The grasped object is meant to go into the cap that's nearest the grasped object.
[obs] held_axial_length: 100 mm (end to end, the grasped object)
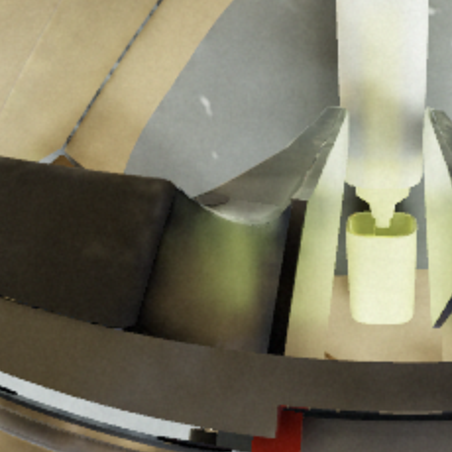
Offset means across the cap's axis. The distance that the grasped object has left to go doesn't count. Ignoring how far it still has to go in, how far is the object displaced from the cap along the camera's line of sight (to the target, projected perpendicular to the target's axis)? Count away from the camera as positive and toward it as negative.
-3.6 mm
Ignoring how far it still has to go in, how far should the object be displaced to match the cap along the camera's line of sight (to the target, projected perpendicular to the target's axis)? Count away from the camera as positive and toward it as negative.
+3.6 mm
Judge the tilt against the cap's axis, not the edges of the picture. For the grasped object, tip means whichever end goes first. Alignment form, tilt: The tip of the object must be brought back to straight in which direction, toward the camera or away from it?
The tip must be brought back 10° toward the camera.
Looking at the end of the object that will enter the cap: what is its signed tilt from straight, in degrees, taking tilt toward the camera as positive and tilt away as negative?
-10°
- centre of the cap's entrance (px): x=381, y=224
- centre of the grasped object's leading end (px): x=382, y=225
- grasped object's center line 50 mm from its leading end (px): x=382, y=96
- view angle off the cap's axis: 55 deg
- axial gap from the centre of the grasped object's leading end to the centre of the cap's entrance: 1.7 mm
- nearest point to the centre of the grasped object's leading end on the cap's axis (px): x=381, y=220
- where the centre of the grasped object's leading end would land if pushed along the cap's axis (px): x=382, y=230
